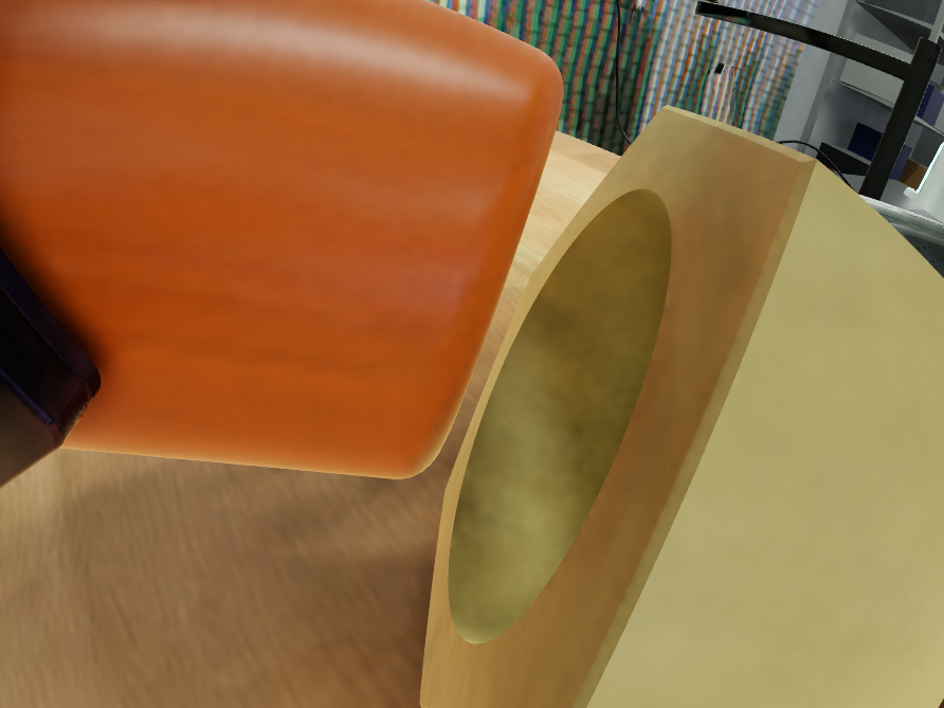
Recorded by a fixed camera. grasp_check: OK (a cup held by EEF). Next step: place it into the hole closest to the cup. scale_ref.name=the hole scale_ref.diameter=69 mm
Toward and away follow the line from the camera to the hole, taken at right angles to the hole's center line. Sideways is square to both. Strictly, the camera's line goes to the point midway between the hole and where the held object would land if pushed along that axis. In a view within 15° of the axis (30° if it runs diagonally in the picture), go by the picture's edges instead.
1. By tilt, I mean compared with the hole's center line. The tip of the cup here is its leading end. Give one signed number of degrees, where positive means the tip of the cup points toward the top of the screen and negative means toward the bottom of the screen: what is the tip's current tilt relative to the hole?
5.5
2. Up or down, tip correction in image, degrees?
Down 5.5°
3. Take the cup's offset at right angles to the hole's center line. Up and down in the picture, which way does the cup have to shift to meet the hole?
Down
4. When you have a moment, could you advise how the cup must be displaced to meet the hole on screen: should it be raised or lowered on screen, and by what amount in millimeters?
Lowered, 14.8 mm
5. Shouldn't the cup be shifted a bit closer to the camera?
No
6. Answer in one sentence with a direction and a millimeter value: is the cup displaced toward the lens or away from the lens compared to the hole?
It is displaced 5.3 mm toward the lens.
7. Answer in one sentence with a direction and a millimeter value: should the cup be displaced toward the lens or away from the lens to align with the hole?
It should be displaced 5.3 mm away from the lens.
